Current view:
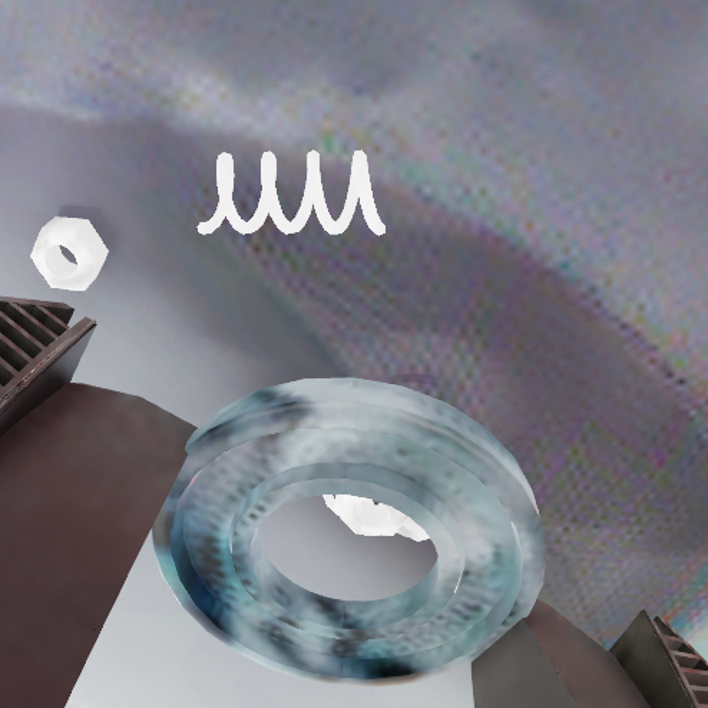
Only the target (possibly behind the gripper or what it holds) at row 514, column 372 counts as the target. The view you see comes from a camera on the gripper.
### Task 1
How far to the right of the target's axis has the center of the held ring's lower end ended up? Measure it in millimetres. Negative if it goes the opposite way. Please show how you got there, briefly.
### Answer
Leading end at (348, 539), target at (372, 514)
Gap along the axis ≈ 5.4 mm
Pushed straight on, it lands at (355, 509)
Its miss has a component of 17.6 px to the left
Scale that way ≈ 7.7 px/mm
Offset = 17.6 / 7.7 = 2.3 mm
Answer: -2.3
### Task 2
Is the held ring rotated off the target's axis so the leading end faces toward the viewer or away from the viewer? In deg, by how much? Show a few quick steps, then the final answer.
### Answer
Leading end at (348, 539)
10 mm back along its center line: (338, 598)
If it were straight, that would be at (333, 602)
The difference has a component of 4.2 px toward the viewer
At about 5.15 px/mm, that's 4.2 / 5.15 = 0.8 mm
Its tail end leans asin(0.8 / 10) = 5° that way, so its leading end points away from the viewer
Answer: Away, 5 degrees
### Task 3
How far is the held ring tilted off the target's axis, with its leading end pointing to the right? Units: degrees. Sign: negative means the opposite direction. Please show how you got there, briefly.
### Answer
Leading end at (348, 539)
10 mm back along its center line: (338, 598)
If it were straight, that would be at (333, 602)
The difference has a component of 4.1 px to the right
At about 8.72 px/mm, that's 4.1 / 8.72 = 0.5 mm
Its tail end leans asin(0.5 / 10) = 3° that way, so its leading end points to the left
Answer: -3
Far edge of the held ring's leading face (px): (325, 652)
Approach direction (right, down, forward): [0.20, -0.57, 0.80]
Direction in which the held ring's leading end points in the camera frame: [0.14, -0.51, 0.85]
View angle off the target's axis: 46 degrees
